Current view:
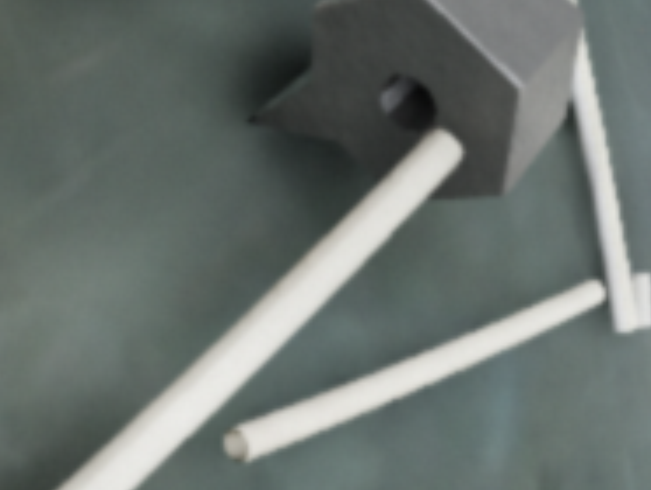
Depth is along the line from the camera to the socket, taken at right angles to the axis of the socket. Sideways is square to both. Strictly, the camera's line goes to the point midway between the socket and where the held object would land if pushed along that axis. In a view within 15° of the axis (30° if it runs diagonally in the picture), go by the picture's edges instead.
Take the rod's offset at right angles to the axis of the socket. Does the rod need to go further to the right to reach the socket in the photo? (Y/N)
N
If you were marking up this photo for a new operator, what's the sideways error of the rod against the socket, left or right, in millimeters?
Right, 7.2 mm
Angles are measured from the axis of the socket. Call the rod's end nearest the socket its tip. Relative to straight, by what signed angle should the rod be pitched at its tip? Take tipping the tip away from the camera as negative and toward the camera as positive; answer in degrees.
-11°
